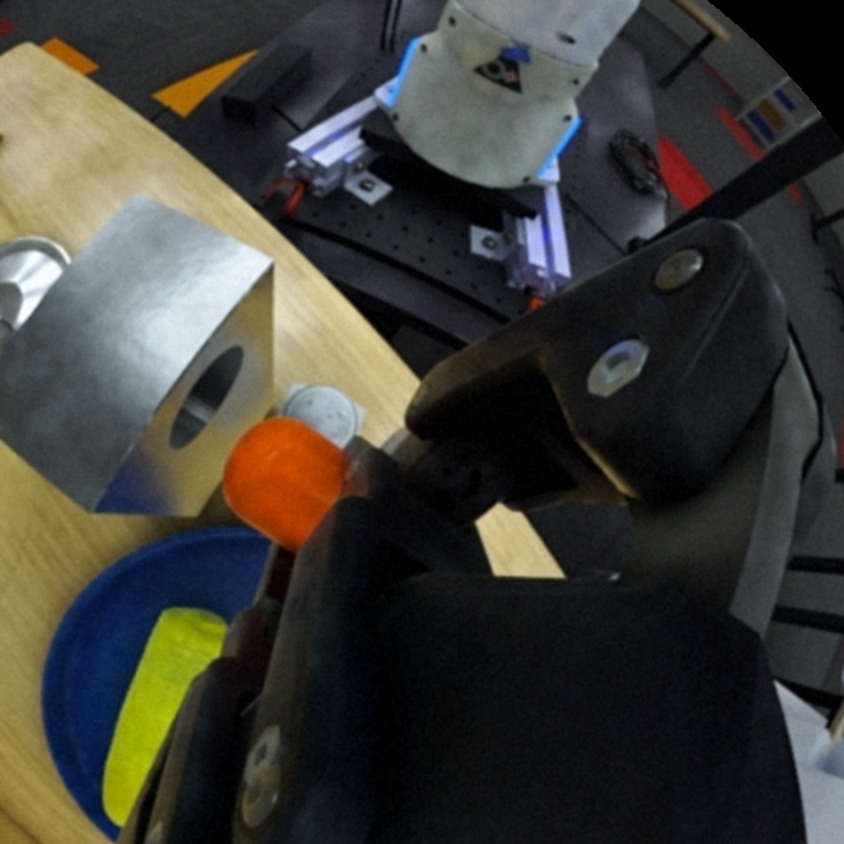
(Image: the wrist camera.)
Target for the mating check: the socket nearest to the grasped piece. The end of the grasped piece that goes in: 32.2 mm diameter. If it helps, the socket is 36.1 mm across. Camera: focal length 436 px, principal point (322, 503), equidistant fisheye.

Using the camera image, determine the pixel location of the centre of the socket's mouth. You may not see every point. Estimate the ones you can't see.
(207, 398)
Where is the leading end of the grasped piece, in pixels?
(235, 445)
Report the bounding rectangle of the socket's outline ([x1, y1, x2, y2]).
[169, 345, 243, 450]
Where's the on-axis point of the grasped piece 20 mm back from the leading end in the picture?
(294, 485)
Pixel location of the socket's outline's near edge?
(192, 386)
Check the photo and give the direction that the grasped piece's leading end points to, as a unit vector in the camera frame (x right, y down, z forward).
[-0.83, -0.56, -0.10]
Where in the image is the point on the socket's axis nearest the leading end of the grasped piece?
(249, 426)
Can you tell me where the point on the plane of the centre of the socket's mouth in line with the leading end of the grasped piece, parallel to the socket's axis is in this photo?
(192, 417)
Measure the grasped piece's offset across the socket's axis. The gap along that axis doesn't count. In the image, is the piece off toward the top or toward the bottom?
Bottom
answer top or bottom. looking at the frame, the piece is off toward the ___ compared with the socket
bottom
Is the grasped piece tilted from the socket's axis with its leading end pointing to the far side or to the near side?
near side
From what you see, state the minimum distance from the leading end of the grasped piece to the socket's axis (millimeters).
7.1
